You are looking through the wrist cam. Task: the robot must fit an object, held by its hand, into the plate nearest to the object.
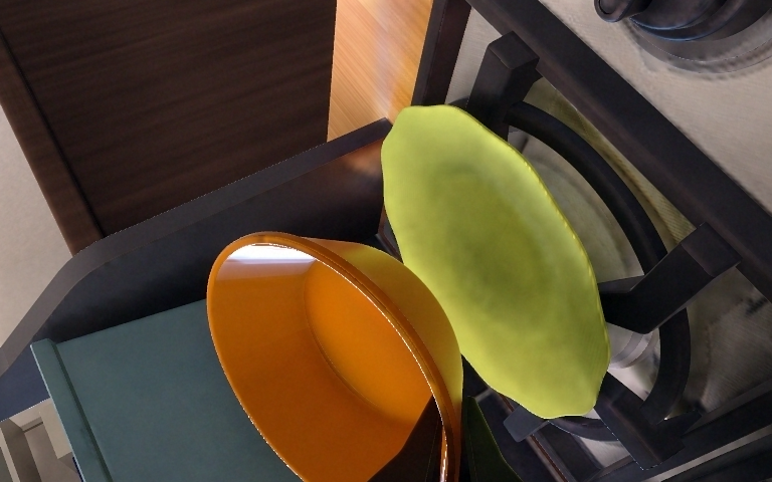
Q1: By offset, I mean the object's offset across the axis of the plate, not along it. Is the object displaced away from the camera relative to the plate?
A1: No
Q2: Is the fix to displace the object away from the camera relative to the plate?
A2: Yes
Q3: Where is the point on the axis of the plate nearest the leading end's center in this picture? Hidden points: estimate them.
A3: (372, 324)
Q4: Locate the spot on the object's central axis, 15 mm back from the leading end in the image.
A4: (345, 362)
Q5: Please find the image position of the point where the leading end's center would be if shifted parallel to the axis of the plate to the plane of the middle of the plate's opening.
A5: (483, 275)
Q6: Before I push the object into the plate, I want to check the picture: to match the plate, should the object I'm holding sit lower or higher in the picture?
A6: higher
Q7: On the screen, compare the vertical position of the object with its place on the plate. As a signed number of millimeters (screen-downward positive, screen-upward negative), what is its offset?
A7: +3 mm
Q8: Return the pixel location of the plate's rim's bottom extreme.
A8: (542, 390)
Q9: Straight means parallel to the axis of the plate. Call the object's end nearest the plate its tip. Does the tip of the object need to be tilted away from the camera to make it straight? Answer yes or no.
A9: no
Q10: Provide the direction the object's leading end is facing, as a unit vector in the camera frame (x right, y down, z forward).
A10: [0.60, -0.41, 0.68]
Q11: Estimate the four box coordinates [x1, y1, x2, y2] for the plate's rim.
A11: [396, 144, 576, 389]
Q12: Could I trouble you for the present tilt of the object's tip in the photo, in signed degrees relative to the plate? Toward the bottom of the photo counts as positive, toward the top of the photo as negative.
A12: -8.3°
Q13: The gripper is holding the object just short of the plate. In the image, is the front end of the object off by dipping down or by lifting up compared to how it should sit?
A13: up
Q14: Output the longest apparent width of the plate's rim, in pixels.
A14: 273
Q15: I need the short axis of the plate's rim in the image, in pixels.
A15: 134
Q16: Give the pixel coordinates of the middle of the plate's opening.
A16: (473, 269)
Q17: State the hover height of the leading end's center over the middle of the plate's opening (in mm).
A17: 36
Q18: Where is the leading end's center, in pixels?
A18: (381, 332)
